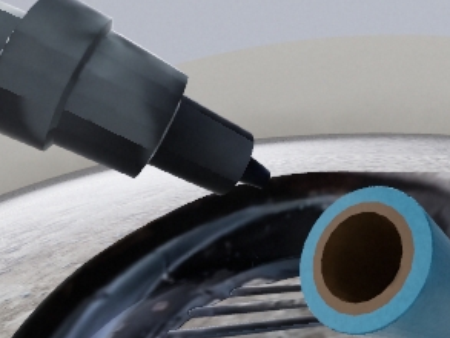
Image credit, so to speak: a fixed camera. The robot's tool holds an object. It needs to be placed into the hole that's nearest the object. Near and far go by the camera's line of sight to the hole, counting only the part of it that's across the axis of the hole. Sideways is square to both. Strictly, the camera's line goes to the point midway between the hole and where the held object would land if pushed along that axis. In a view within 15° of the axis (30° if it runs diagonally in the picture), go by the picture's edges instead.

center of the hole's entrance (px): (358, 255)
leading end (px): (264, 179)
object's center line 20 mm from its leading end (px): (176, 132)
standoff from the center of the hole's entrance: 28.5 mm
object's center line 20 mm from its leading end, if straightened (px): (180, 127)
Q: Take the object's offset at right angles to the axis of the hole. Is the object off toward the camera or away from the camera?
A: away from the camera
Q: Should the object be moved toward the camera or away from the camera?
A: toward the camera
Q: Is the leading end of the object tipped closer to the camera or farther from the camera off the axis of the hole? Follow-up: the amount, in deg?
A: 3° closer
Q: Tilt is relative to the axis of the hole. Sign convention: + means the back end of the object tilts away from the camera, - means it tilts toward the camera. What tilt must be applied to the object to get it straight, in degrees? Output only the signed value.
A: -3
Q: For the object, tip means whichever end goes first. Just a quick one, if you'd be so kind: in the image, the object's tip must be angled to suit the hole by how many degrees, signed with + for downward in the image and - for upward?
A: +3°
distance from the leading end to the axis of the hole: 8.9 mm
